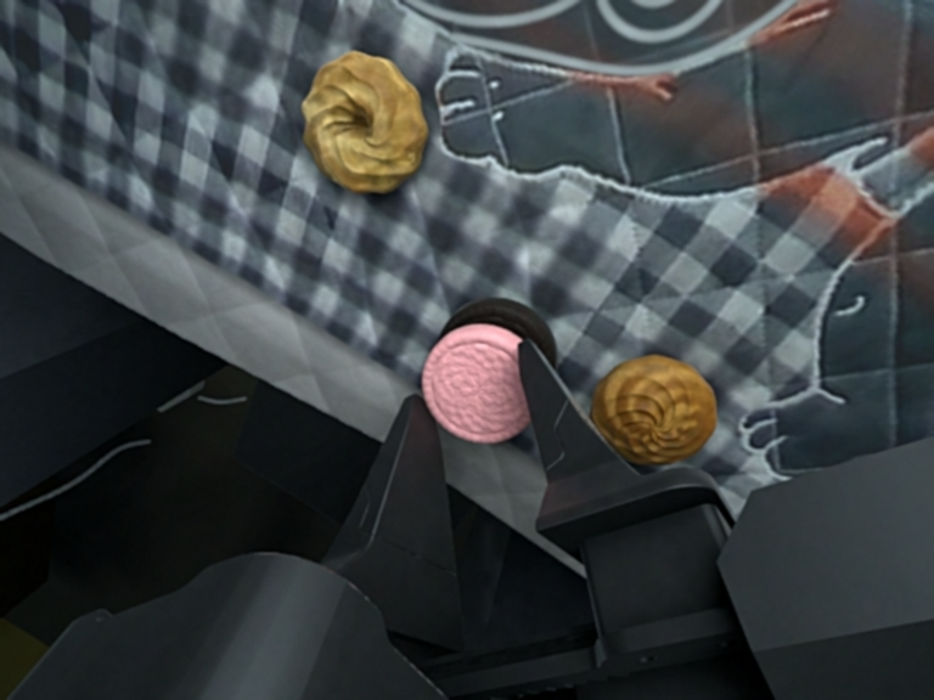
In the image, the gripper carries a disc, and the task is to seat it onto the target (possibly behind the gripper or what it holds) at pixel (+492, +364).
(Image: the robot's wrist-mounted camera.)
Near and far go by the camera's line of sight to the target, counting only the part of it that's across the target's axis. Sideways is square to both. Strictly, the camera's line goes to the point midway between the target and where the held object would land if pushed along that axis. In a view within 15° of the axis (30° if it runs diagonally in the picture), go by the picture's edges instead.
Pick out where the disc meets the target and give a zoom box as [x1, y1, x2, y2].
[340, 240, 590, 490]
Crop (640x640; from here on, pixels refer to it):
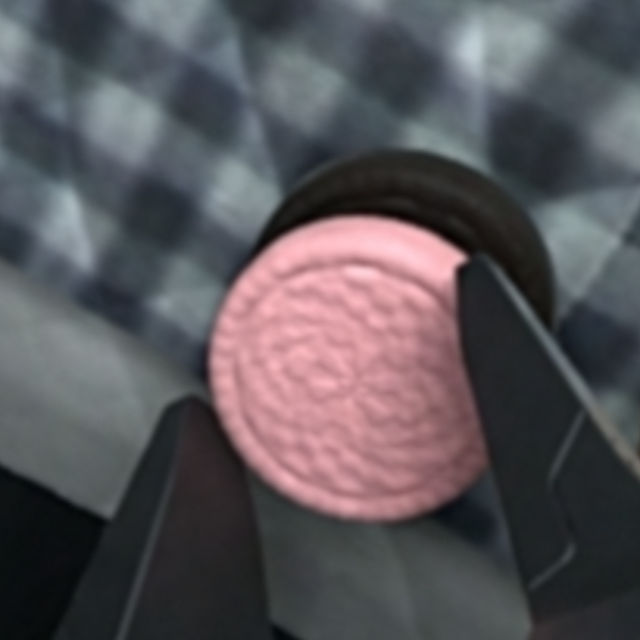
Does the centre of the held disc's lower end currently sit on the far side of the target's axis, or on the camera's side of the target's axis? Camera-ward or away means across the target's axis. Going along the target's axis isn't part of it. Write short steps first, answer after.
Leading end at (370, 357), target at (391, 319)
Gap along the axis ≈ 2.2 mm
Pushed straight on, it lands at (374, 350)
Its miss has a component of 35.4 px away from the camera
Scale that way ≈ 6.58 px/mm
Offset = 35.4 / 6.58 = 5.4 mm
So: Far side
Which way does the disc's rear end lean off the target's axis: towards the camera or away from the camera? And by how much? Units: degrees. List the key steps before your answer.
Leading end at (370, 357)
10 mm back along its center line: (353, 387)
If it were straight, that would be at (352, 393)
The difference has a component of 5.9 px towards the camera
At about 6.79 px/mm, that's 5.9 / 6.79 = 0.9 mm
Its rear end leans asin(0.9 / 10) = 5° that way, so its leading end points away from the camera
So: 5 degrees towards
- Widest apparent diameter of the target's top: 310 px
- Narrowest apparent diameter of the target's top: 269 px
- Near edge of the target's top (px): (456, 189)
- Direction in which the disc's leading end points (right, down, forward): [0.24, -0.32, 0.92]
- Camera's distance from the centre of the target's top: 16.8 cm
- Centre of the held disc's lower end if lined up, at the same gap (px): (387, 326)
